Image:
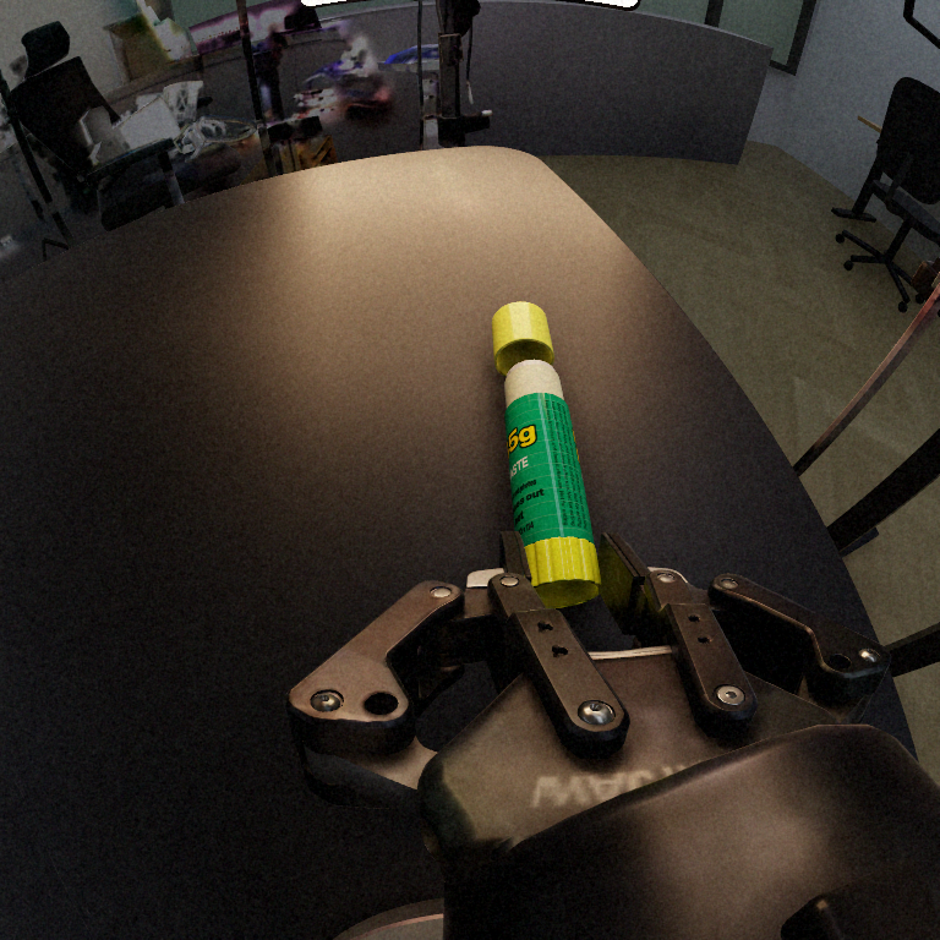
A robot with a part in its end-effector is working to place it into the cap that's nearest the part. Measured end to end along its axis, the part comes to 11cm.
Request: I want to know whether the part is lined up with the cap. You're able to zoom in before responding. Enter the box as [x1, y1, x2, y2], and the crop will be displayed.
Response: [430, 270, 770, 610]
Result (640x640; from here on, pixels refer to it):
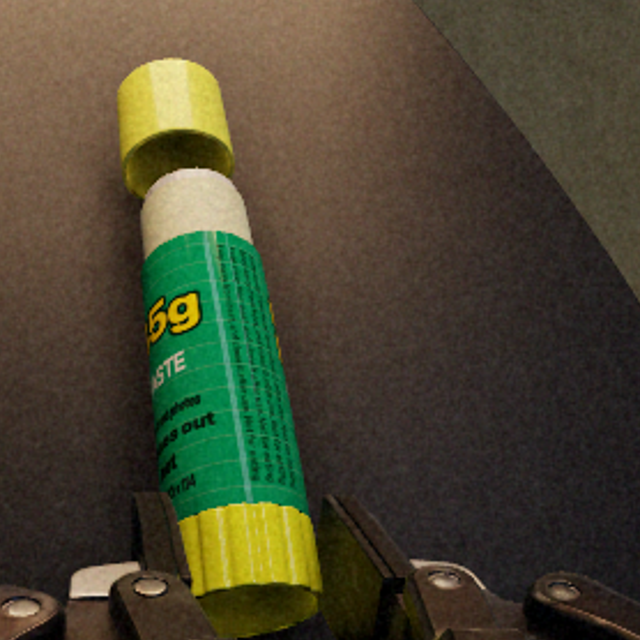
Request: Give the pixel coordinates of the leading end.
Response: (190, 202)
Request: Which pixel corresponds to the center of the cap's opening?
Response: (178, 170)
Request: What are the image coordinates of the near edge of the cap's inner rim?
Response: (173, 132)
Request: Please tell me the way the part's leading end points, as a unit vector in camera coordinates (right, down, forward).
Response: [-0.03, -0.82, 0.58]
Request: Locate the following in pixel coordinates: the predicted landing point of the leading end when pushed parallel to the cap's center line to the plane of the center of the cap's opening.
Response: (187, 175)
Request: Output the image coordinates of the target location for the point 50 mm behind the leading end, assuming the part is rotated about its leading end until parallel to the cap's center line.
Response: (211, 365)
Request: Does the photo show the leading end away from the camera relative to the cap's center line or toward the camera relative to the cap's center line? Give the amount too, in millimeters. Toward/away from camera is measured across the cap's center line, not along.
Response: away, 2.2 mm
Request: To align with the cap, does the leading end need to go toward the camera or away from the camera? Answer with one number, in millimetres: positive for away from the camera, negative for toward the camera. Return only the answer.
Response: -2.2
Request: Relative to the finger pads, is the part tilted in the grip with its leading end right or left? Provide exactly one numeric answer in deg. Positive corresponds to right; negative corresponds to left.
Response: -2
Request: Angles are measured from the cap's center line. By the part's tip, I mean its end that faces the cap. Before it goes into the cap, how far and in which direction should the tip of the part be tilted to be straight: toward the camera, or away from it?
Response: 3° toward the camera
